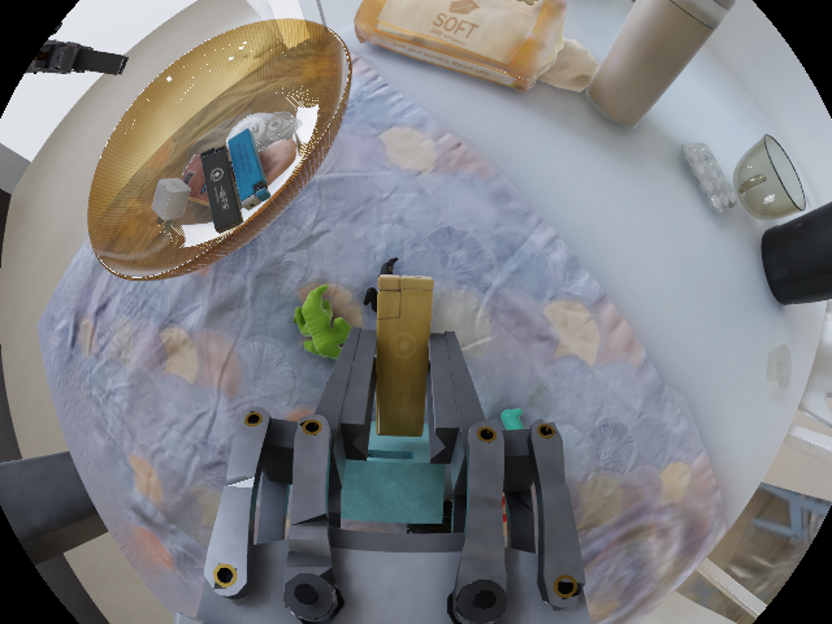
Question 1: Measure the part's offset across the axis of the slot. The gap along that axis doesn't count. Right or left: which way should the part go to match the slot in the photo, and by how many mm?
Left, 5 mm
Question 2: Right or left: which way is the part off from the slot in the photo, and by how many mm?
Right, 5 mm
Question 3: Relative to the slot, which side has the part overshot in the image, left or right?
Right
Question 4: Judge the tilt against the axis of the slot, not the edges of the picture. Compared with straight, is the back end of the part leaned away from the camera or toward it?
Toward the camera
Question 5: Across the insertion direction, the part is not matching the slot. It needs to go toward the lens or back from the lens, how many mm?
Toward the lens, 15 mm.
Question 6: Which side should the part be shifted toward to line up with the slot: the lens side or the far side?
the lens side
